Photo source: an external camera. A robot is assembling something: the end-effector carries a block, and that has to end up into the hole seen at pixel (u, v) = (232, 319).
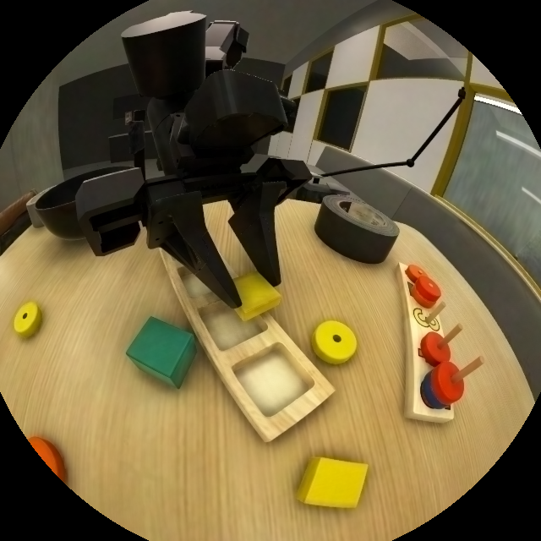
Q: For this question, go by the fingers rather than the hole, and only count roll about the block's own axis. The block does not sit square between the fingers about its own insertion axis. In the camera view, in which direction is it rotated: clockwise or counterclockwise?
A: Clockwise

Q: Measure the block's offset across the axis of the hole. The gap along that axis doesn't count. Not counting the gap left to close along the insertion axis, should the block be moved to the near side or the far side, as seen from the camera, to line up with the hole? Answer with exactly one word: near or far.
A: near

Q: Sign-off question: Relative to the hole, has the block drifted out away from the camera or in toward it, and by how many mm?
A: Out away from the camera, 16.1 mm

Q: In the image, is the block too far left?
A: No
